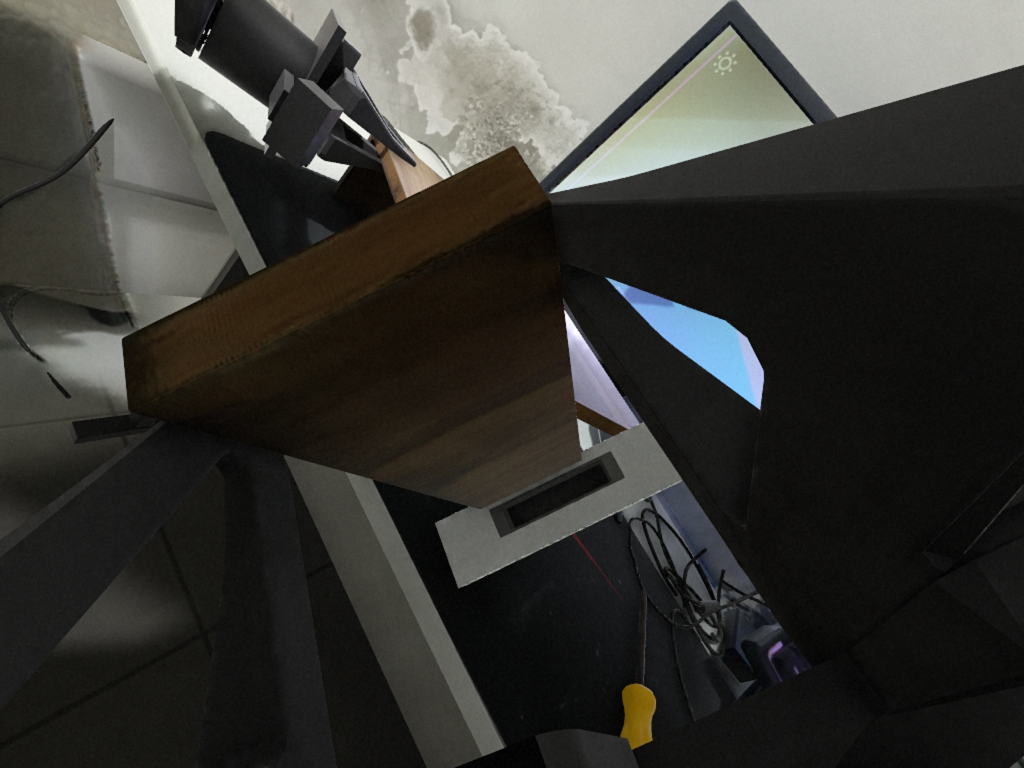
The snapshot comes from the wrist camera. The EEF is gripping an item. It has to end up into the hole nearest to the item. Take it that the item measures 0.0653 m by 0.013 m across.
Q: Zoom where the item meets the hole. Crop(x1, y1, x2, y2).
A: crop(290, 290, 640, 640)
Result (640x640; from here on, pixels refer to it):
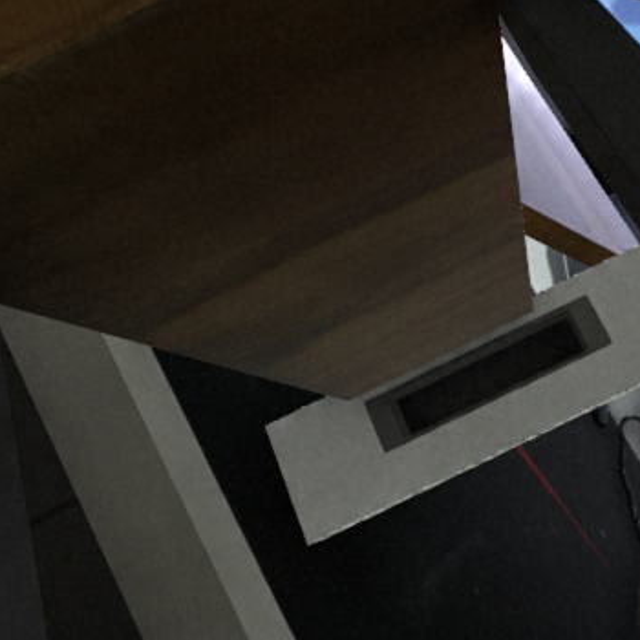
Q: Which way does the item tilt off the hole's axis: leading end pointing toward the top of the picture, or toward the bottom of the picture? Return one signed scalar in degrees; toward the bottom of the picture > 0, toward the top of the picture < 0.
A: 1
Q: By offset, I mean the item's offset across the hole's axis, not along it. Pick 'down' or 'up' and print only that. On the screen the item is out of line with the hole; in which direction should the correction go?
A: down
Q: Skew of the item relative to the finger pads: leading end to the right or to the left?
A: Left
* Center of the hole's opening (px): [486, 373]
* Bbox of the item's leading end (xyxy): [332, 274, 534, 401]
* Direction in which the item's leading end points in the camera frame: [0.17, 0.33, 0.93]
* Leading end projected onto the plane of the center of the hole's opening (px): [437, 342]
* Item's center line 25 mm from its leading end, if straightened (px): [420, 326]
